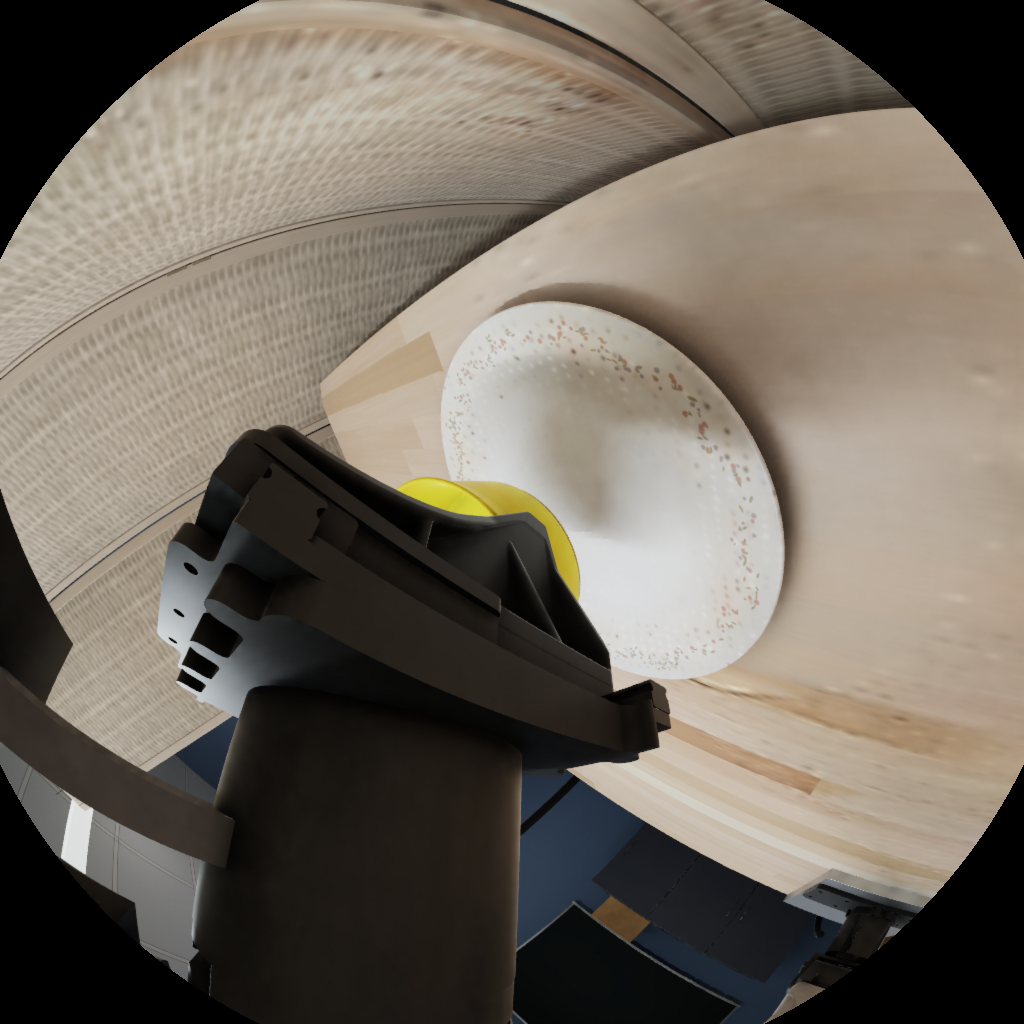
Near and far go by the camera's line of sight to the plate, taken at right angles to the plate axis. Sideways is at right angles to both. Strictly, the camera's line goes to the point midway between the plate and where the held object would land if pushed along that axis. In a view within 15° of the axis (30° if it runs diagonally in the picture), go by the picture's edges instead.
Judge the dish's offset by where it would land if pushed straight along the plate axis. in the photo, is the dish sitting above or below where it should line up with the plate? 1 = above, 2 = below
1
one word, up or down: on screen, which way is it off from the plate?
up
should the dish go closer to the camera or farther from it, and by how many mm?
closer to the camera, 2.2 mm
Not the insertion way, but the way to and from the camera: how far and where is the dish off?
2.2 mm too far from the camera
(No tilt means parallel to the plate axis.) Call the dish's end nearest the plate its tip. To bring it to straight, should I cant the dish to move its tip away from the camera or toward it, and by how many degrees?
Tip toward the camera, 21°
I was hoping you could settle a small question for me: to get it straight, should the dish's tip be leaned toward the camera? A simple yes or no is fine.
Yes
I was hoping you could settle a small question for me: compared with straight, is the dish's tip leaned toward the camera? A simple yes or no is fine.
No
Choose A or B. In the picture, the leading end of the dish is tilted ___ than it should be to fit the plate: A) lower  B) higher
A
